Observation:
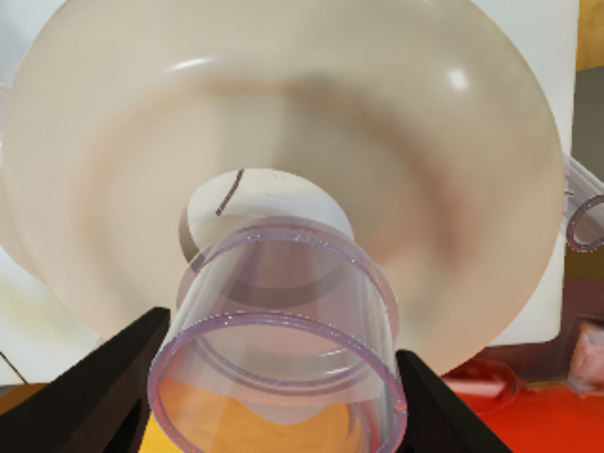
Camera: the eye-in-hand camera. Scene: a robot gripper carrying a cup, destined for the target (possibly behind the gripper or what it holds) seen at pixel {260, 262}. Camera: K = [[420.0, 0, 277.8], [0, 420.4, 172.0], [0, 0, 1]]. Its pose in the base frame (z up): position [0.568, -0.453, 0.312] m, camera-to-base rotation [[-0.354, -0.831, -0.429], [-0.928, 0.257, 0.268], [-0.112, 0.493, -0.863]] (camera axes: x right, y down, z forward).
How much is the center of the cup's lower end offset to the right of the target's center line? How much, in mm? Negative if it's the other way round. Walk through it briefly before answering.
Leading end at (289, 291), target at (260, 262)
Gap along the axis ≈ 7.1 mm
Pushed straight in, it lands at (291, 269)
Its miss has a component of 32.3 px right
Scale that way ≈ 4.17 px/mm
Offset = 32.3 / 4.17 = 7.7 mm
So: 7.7
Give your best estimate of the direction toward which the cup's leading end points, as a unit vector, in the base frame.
[-0.06, 0.02, -1.00]
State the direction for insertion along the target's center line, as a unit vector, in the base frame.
[0.00, 0.00, -1.00]
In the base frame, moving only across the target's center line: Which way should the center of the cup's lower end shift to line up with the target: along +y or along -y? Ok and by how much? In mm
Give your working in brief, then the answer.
Move right ≈ -7.8 mm, along [-0.48, -0.88, 0.00]
Move to the far side ≈ -0.6 mm, along [-0.88, 0.48, 0.00]
y: -7.8 × -0.88 + -0.6 × 0.48 = 6.6 mm
So: +y, 6.6 mm
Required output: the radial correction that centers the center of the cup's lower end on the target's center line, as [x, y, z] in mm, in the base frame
[4.2, 6.6, 0.0]
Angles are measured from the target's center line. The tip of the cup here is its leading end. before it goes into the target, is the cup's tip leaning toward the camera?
no
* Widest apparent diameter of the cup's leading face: 179 px
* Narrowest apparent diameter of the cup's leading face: 138 px
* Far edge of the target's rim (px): (243, 377)
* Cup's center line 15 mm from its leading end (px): (282, 345)
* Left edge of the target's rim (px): (76, 229)
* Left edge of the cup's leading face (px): (202, 275)
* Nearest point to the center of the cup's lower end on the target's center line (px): (255, 283)
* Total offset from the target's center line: 7.8 mm
